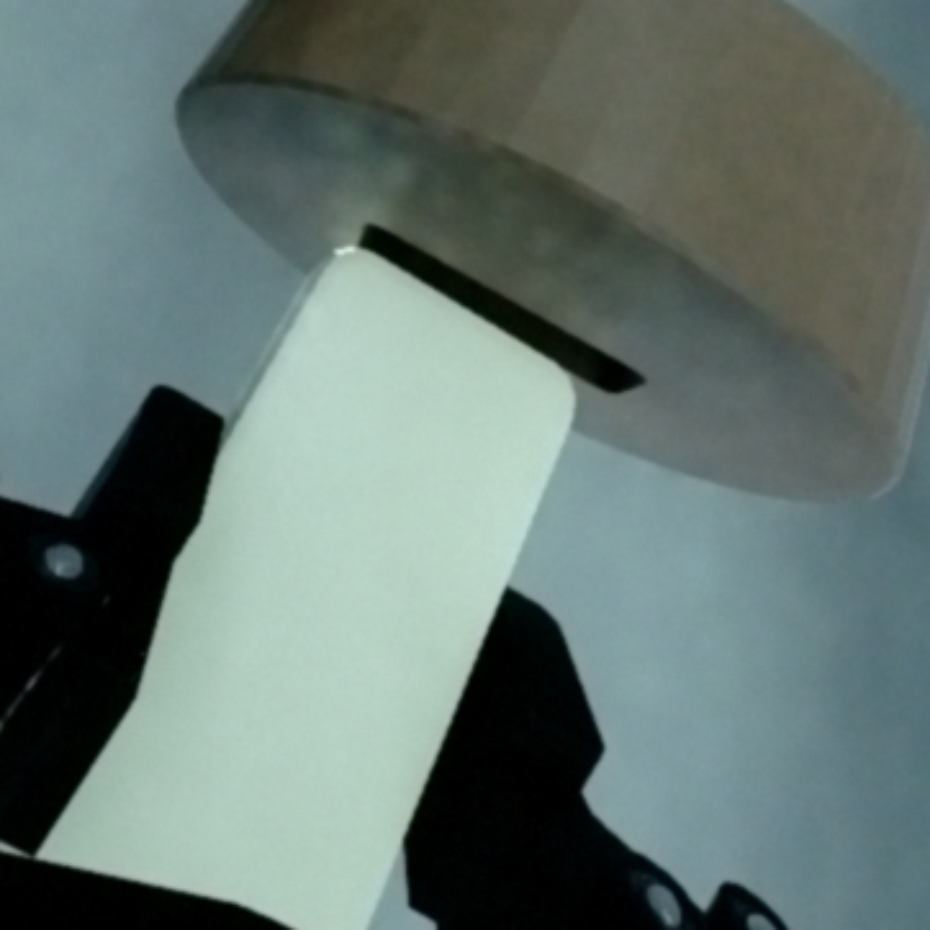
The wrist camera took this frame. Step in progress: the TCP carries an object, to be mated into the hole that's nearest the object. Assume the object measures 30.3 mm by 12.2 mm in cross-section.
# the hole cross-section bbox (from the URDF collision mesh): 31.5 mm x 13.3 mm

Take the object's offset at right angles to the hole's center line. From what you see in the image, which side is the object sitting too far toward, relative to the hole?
The left

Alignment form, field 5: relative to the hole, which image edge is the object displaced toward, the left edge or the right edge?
Left edge

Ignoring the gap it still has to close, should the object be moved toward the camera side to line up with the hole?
Yes
